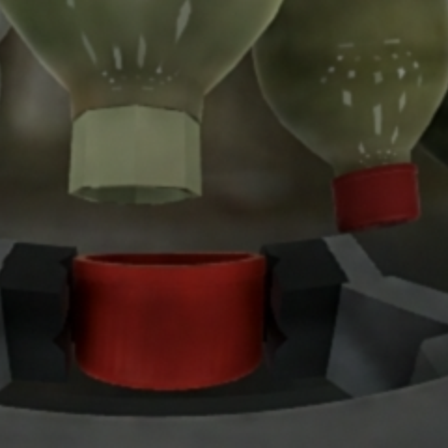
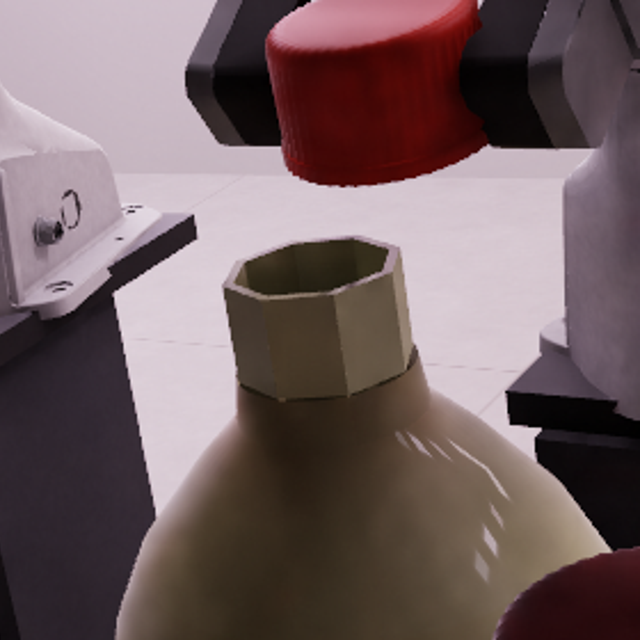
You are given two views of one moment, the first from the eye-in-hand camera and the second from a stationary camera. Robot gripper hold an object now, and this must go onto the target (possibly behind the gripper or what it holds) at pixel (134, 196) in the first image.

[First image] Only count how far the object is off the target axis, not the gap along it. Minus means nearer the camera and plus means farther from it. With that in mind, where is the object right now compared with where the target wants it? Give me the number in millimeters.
-15.9 mm
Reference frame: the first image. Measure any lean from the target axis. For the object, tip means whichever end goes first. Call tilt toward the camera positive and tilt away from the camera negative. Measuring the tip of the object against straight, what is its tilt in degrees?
+7.3°
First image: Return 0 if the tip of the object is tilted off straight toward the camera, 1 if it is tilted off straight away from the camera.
0
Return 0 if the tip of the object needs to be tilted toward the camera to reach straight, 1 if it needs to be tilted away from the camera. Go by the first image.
1
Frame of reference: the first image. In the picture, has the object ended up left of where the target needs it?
No
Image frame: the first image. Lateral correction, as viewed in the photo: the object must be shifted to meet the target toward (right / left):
Left
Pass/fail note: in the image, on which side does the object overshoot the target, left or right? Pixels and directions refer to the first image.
Right
